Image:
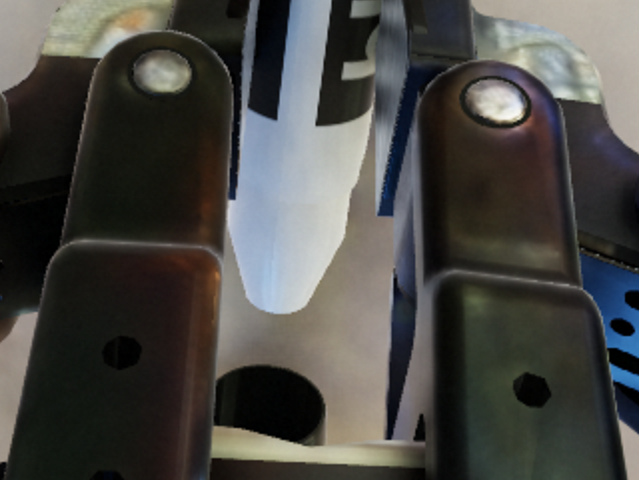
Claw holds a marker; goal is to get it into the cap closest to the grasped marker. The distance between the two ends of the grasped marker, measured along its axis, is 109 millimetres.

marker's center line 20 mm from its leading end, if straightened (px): (293, 152)
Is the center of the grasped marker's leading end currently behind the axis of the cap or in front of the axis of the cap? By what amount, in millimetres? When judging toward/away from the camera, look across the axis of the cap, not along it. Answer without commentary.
behind, 1.5 mm
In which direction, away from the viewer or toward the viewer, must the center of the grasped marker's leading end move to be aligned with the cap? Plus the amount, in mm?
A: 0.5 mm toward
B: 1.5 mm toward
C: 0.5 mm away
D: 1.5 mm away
B
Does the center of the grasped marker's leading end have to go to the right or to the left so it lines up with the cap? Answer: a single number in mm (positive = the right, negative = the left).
0.2
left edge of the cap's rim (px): (208, 398)
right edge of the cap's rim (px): (323, 411)
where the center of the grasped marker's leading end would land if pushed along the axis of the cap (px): (265, 396)
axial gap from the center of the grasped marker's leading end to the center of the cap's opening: 15.9 mm
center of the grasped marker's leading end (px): (277, 292)
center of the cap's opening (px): (266, 405)
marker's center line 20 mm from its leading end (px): (295, 153)
